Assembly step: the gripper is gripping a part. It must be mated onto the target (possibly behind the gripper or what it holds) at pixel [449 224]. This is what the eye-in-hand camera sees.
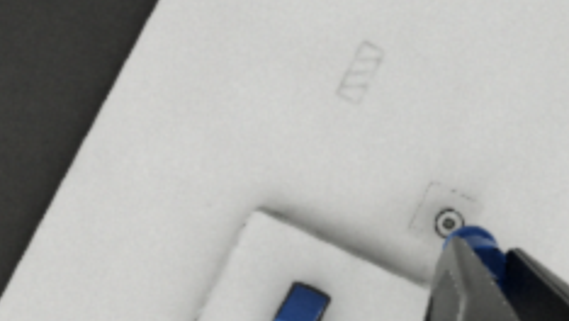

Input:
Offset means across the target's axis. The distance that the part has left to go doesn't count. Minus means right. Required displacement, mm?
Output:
3.7 mm
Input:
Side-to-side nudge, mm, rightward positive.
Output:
-3.7 mm
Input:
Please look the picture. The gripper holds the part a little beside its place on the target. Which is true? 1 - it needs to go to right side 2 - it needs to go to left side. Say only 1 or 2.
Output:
2
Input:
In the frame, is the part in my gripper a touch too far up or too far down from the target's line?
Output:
down
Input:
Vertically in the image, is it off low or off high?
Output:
Low
